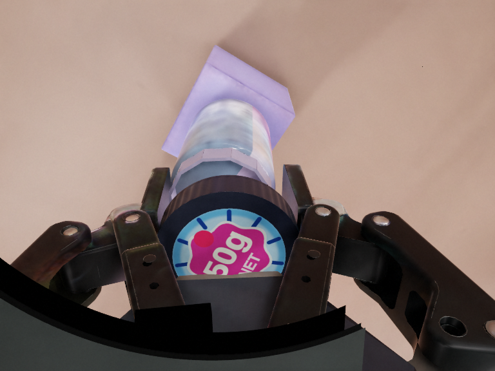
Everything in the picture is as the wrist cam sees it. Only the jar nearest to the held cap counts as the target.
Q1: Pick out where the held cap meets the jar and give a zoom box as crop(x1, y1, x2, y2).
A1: crop(130, 151, 350, 371)
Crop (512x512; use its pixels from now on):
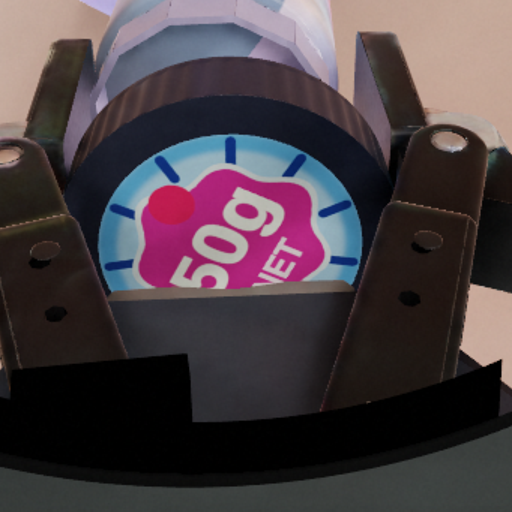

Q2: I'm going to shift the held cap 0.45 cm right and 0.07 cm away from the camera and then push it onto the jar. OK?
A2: Not yet. That move goes the wrong way. Swing the held cap's rear end 3° left and 4° away from the camera, pivoting on its leading end. Move the held cap 0.45 cm left and 0.07 cm away from the camera. Then push it straight on.
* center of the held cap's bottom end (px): (230, 200)
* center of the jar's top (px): (211, 124)
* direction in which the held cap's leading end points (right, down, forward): [-0.04, -0.42, 0.90]
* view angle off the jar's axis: 32°
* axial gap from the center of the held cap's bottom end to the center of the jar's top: 2.37 cm
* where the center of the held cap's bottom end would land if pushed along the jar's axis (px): (236, 124)
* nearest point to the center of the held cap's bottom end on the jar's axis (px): (201, 201)
